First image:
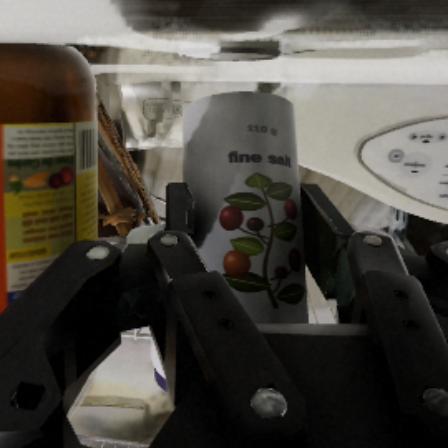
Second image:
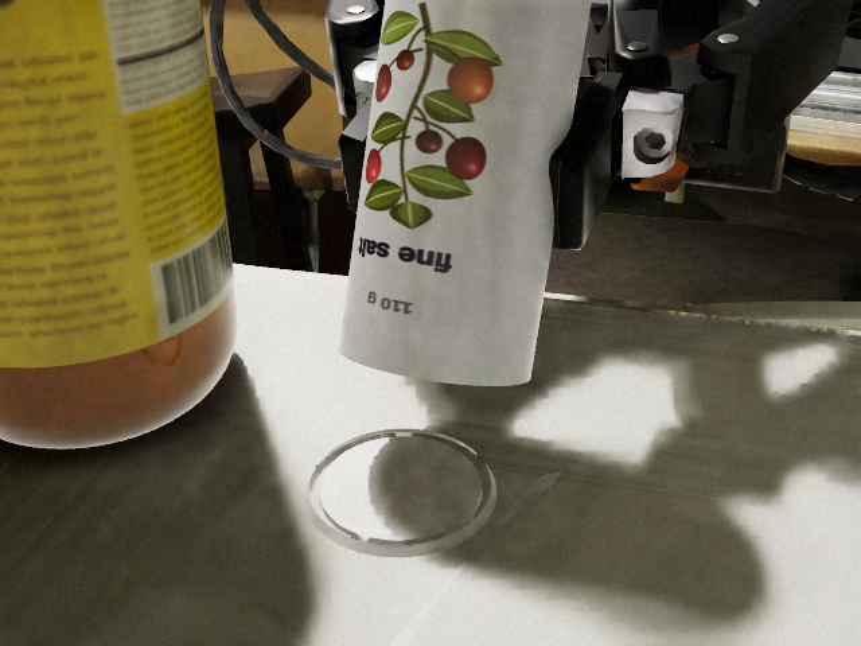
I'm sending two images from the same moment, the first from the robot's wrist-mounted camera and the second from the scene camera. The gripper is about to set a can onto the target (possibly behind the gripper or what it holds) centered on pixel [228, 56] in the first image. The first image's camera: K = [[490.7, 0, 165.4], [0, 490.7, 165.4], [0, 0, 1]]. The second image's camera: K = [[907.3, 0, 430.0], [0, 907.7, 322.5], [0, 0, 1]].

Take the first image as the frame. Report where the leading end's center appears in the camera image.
(237, 113)

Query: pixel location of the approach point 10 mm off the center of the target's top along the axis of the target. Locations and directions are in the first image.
(227, 82)

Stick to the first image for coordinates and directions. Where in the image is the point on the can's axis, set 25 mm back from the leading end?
(240, 179)

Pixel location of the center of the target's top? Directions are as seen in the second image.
(400, 483)

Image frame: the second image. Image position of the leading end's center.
(434, 362)

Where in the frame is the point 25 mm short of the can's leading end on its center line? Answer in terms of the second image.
(452, 244)

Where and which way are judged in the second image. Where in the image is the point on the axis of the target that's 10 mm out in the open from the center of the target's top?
(399, 444)

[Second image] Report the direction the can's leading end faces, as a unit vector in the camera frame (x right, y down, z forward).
[-0.14, 0.98, 0.14]

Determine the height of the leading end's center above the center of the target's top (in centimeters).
2.17

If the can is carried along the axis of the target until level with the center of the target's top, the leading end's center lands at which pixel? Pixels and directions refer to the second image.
(435, 445)

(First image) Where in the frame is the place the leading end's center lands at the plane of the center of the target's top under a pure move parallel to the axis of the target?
(240, 53)

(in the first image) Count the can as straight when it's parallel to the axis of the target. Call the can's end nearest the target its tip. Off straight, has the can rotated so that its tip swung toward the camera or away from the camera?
Away from the camera

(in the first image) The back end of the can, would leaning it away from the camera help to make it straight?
Yes

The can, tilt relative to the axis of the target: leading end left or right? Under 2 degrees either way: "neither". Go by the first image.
Left

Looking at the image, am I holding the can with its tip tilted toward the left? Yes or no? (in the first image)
Yes

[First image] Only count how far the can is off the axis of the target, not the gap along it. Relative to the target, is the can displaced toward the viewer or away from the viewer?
Toward the viewer

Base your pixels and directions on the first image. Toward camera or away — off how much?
14.1 mm toward the camera.
